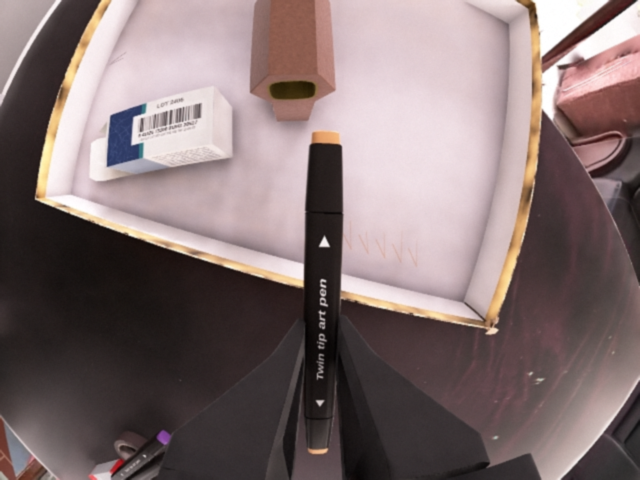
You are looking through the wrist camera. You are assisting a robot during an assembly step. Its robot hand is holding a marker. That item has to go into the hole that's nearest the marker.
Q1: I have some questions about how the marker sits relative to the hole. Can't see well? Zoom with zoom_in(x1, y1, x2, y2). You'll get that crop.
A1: zoom_in(210, 0, 480, 270)
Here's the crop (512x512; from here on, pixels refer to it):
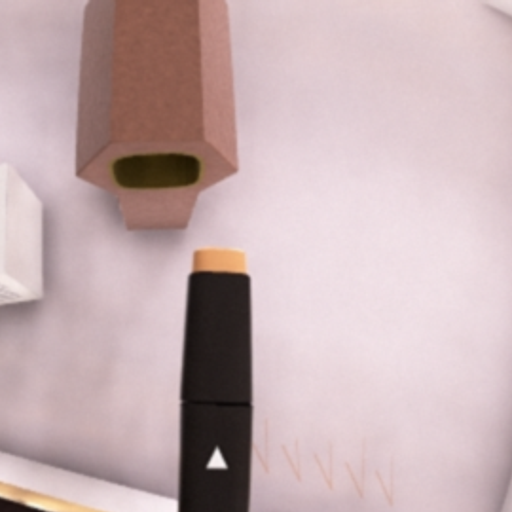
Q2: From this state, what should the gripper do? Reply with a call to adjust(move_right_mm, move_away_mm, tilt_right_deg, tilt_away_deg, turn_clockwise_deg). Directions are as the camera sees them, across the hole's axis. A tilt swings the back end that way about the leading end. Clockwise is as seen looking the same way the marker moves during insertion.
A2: adjust(-12.8, 14.2, 3, -1, 0)
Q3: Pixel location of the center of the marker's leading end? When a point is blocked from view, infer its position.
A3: (219,253)
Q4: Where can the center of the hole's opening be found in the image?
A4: (156,172)
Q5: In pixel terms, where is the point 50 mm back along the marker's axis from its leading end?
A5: (213,502)
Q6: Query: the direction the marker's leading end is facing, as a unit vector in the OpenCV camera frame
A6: [0.02, -0.99, -0.13]
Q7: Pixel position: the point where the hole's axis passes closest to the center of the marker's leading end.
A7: (158,271)
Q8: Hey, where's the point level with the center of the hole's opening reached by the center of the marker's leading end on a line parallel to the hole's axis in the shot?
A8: (214,144)
